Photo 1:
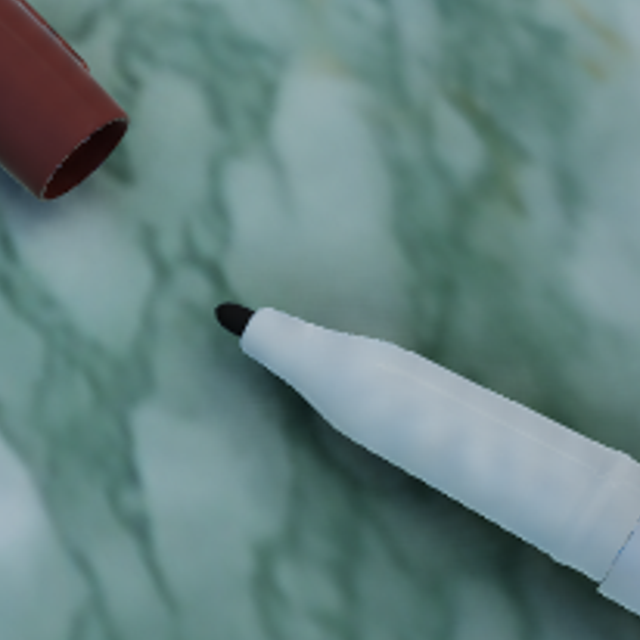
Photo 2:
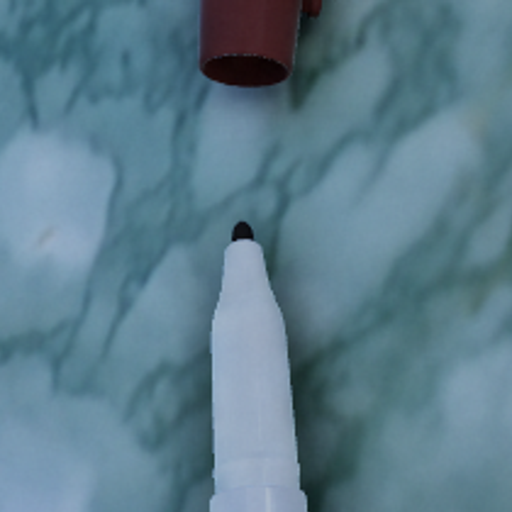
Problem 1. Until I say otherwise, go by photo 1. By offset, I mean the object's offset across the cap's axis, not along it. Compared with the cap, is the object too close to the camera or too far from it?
Too far
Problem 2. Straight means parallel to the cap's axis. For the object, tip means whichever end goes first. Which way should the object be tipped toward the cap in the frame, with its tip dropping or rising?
rising
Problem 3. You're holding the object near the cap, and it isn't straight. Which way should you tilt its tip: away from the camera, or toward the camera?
toward
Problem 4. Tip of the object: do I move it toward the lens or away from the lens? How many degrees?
Toward the lens, 9°
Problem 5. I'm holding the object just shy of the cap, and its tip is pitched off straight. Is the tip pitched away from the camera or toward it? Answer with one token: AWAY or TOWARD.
AWAY
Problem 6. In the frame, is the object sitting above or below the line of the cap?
Below
